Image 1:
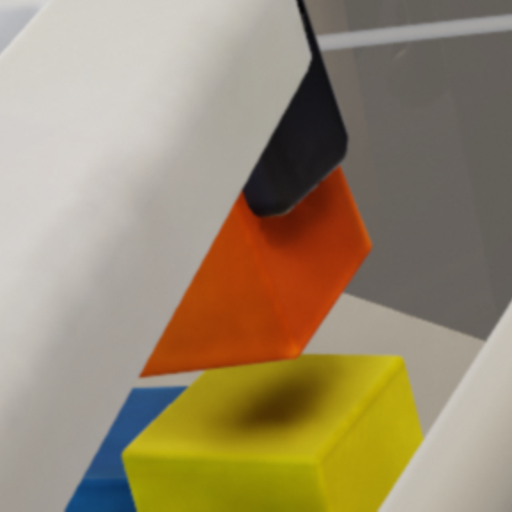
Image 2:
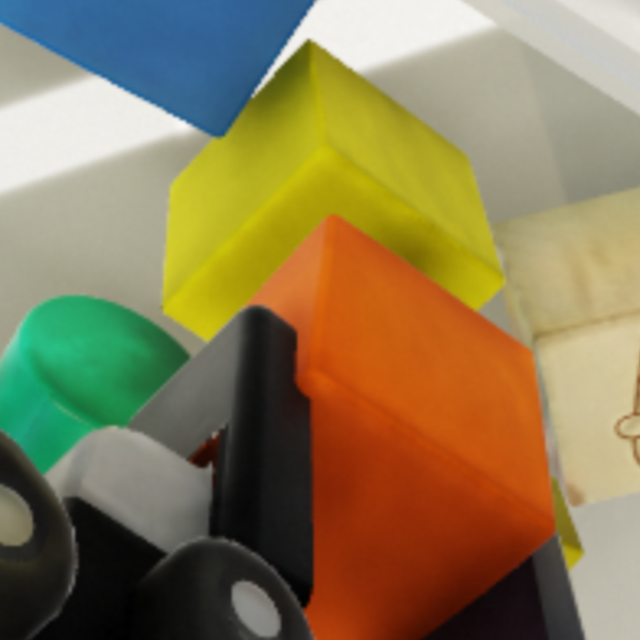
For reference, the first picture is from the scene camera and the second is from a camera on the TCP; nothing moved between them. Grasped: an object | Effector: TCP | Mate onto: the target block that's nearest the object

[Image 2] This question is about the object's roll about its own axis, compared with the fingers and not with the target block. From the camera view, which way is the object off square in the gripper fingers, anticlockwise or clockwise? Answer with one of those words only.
anticlockwise

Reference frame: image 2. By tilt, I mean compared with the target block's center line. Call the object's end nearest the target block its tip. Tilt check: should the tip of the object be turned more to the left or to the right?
left

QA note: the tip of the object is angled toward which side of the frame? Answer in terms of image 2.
Right

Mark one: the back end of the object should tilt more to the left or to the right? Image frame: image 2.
right

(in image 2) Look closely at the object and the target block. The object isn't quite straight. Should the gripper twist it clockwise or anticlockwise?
clockwise

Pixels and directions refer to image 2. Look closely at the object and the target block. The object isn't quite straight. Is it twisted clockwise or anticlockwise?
anticlockwise
